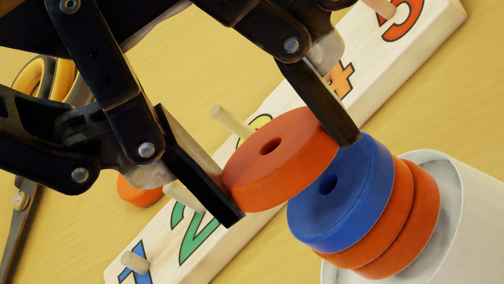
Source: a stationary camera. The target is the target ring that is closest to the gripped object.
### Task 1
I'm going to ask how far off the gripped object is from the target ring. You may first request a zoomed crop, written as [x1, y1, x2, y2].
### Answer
[190, 54, 420, 284]
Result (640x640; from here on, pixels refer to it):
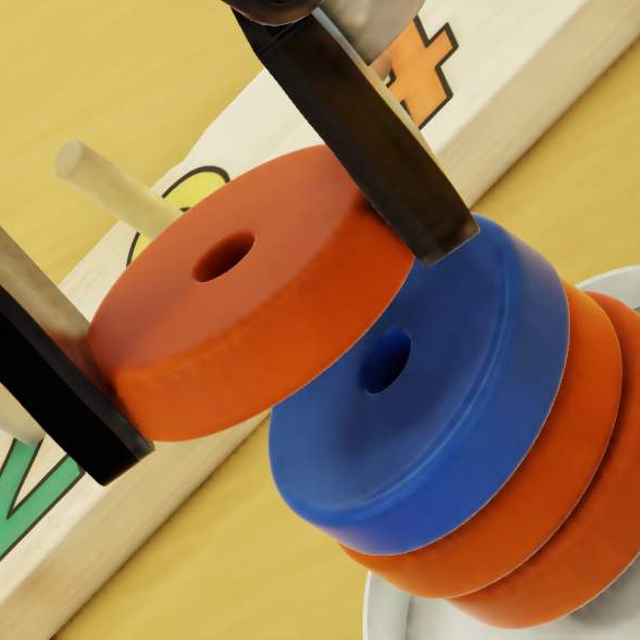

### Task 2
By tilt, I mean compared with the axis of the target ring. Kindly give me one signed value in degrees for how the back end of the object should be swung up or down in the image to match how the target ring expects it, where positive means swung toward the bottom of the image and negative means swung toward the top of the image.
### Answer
+18°

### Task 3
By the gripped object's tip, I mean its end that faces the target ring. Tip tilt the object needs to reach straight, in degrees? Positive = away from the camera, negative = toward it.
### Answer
+8°

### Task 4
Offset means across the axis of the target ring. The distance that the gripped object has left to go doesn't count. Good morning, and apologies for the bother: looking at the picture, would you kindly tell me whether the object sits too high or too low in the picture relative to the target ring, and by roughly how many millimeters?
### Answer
Too low, by 3 mm
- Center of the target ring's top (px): (383, 361)
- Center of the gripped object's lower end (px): (277, 326)
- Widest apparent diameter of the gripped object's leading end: 357 px
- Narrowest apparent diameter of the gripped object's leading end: 134 px
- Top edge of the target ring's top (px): (478, 212)
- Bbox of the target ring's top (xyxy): [263, 206, 507, 518]
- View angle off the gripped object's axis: 68 degrees
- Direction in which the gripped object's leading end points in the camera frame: [0.57, 0.74, 0.35]
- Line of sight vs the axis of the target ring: 58 degrees
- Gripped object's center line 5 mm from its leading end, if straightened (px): (242, 304)
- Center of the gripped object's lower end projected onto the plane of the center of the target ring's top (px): (371, 386)
